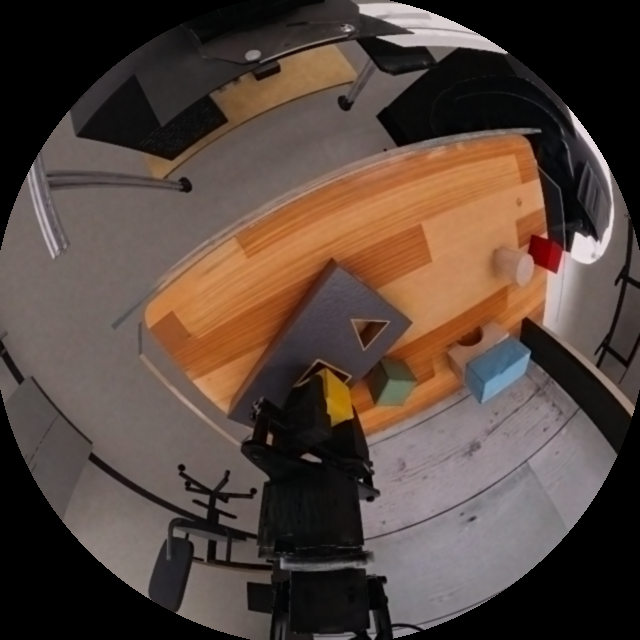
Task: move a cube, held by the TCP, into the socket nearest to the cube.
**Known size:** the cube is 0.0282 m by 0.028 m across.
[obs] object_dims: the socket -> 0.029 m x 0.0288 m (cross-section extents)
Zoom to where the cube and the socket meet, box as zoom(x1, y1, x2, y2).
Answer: zoom(280, 340, 380, 440)
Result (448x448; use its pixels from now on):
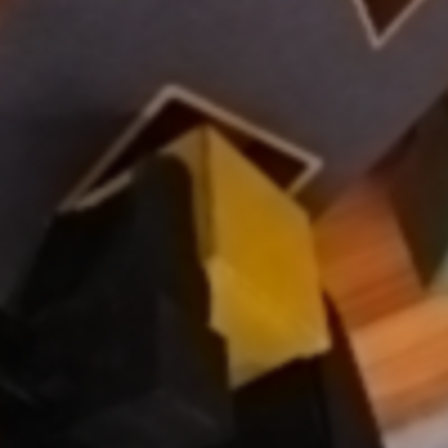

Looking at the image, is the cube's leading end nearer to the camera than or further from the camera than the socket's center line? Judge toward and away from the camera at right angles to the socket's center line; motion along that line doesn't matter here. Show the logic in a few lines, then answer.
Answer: Leading end at [192, 208], socket at [190, 189]
Gap along the axis ≈ 1.5 mm
Pushed straight in, it lands at [190, 202]
Its miss has a component of 13.4 px further from the camera
Scale that way ≈ 4.31 px/mm
Offset = 13.4 / 4.31 = 3.1 mm
So: Further

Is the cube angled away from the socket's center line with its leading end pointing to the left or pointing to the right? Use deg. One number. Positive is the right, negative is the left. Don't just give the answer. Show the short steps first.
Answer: Leading end at [192, 208]
10 mm back along its center line: [194, 252]
If it were straight, that would be at [199, 251]
The difference has a component of 5.1 px to the left
At about 6.34 px/mm, that's 5.1 / 6.34 = 0.8 mm
Its rear end leans asin(0.8 / 10) = 5° that way, so its leading end points to the right
So: 5

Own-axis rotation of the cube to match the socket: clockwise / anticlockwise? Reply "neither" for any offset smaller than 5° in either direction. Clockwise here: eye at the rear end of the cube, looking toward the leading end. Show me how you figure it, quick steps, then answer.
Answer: Across its leading end, its midline runs from [129, 246] to [258, 166]
Matched to the socket, that would run from [143, 255] to [244, 156]
So it's rolled about 14° clockwise
So: Anticlockwise

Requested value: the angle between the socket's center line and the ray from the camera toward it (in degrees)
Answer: 43°

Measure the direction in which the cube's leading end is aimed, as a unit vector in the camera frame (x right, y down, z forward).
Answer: [-0.03, -0.46, 0.89]
